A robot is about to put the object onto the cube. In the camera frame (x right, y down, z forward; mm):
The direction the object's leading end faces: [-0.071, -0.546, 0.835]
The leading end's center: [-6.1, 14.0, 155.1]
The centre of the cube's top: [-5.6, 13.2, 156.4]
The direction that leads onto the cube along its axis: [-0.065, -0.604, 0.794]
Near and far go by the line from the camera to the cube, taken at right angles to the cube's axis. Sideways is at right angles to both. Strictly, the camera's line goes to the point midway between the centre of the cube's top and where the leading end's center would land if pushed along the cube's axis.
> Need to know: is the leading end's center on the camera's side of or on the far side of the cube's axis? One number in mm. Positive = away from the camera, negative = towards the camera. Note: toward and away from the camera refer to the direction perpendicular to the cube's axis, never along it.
-0.1

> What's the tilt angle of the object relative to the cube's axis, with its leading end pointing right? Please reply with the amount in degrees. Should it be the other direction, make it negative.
0

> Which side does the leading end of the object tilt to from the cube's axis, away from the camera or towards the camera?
away

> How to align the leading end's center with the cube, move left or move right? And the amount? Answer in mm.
right, 0.6 mm
